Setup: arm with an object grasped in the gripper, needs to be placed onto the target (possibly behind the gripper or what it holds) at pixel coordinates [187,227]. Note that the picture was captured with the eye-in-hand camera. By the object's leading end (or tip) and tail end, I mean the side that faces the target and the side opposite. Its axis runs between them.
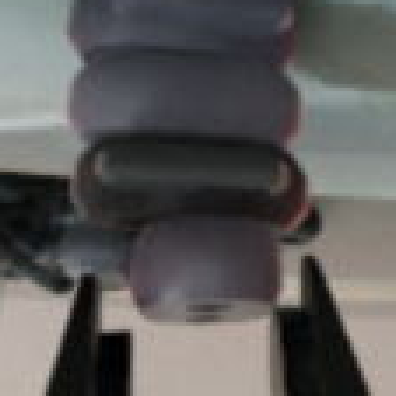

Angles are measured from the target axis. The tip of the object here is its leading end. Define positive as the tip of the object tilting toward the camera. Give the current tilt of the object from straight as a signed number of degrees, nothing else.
-2.4
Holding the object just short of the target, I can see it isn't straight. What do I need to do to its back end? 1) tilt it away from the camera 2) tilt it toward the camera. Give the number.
1
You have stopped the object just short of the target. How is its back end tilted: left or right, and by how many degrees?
Right, 5.1°
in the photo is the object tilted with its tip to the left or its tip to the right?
left
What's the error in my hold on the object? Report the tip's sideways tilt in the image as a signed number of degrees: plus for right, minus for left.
-5.1°
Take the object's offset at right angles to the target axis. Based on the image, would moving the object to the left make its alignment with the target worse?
No
